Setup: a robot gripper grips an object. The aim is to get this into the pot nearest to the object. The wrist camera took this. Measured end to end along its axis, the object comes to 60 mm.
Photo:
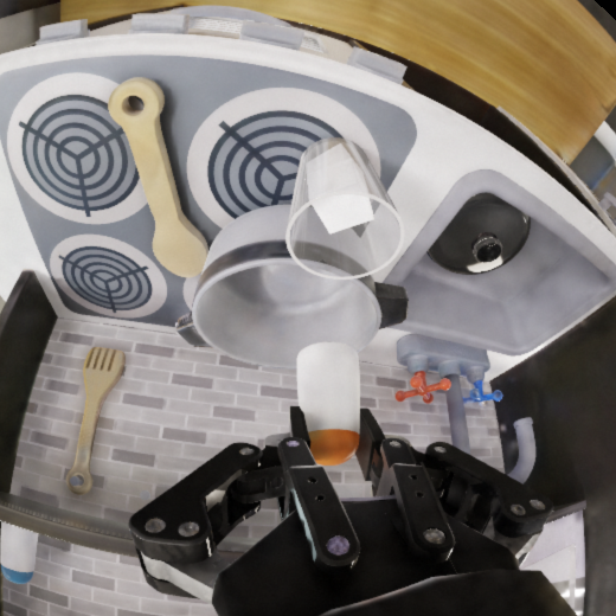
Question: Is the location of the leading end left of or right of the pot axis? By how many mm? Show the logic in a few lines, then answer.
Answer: Leading end at (327, 356), pot at (286, 328)
Gap along the axis ≈ 31.7 mm
Pushed straight in, it lands at (325, 310)
Its miss has a component of 39.4 px right
Scale that way ≈ 1.59 px/mm
Offset = 39.4 / 1.59 = 24.8 mm
Answer: right, 24.8 mm
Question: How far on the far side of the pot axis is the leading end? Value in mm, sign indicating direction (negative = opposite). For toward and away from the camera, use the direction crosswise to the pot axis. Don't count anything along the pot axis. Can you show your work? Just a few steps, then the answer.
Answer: Leading end at (327, 356), pot at (286, 328)
Gap along the axis ≈ 31.7 mm
Pushed straight in, it lands at (325, 310)
Its miss has a component of 17.6 px towards the camera
Scale that way ≈ 0.9 px/mm
Offset = 17.6 / 0.9 = 19.6 mm
Answer: -19.6
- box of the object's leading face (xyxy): [297, 340, 357, 370]
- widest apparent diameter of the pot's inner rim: 180 px
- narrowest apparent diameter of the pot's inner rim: 102 px
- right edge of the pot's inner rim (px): (375, 328)
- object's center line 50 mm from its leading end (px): (330, 445)
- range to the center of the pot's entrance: 21.6 cm
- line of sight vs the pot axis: 57°
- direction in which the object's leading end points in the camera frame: [0.03, -0.88, 0.47]
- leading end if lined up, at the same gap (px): (284, 371)
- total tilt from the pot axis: 1°
